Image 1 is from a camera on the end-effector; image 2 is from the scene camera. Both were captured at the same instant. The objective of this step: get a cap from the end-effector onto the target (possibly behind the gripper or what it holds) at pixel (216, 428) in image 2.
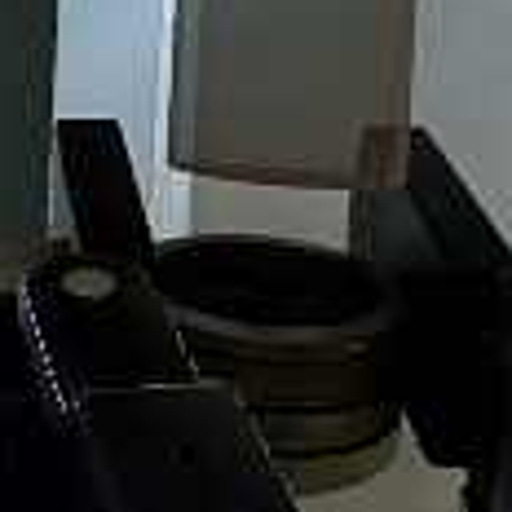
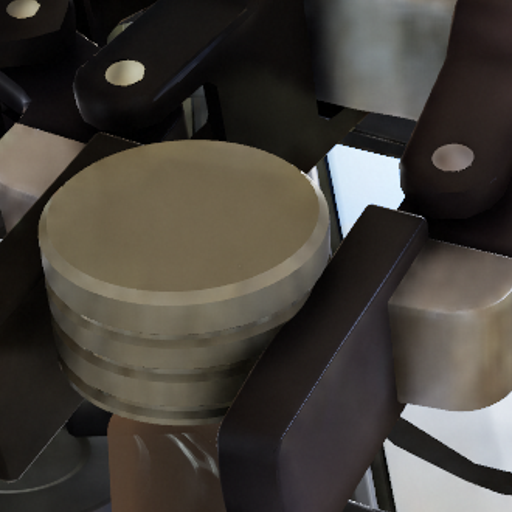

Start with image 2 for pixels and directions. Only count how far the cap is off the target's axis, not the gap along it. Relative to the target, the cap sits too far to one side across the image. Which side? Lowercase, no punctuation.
left
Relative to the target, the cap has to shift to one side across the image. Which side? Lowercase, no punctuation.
right
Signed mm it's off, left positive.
2.0 mm
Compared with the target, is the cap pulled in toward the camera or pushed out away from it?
Pulled in
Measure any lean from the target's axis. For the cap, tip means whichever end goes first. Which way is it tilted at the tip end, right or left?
right
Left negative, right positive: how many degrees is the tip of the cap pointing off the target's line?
3.5°
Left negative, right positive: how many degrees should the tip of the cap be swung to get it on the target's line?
-3.5°
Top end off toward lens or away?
toward
